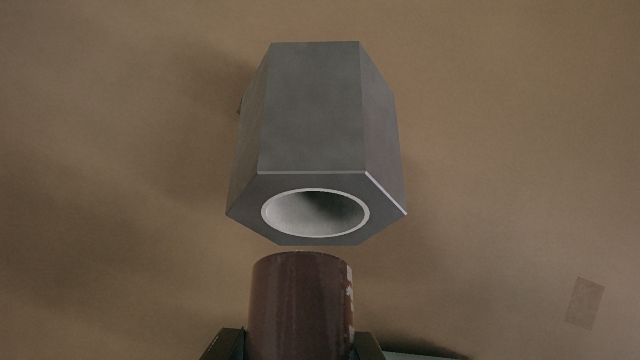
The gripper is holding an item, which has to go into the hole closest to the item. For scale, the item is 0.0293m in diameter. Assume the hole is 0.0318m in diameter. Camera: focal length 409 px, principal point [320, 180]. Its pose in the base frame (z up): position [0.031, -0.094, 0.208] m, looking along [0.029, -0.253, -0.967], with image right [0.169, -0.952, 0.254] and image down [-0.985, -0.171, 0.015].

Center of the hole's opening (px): [315, 215]
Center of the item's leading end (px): [302, 268]
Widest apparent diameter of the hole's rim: 98 px
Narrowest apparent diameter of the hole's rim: 45 px
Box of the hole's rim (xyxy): [266, 190, 364, 235]
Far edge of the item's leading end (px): [302, 284]
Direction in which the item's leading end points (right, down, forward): [0.00, -0.84, 0.54]
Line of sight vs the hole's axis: 63°
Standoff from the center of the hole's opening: 18 mm
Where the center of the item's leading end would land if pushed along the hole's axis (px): [304, 212]

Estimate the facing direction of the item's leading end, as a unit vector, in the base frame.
[0.85, 0.01, -0.53]

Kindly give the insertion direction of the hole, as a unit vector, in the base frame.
[0.86, 0.00, -0.52]

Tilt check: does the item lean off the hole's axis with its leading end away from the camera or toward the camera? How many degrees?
Away, 1°

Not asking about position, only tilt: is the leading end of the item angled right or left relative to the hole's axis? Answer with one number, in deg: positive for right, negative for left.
-1

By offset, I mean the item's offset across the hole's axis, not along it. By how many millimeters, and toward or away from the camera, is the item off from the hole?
2 mm toward the camera.

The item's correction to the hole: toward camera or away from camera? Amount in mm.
Away from camera, 2 mm.

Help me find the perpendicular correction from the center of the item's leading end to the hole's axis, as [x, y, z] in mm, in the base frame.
[-0.3, -3.9, -0.5]
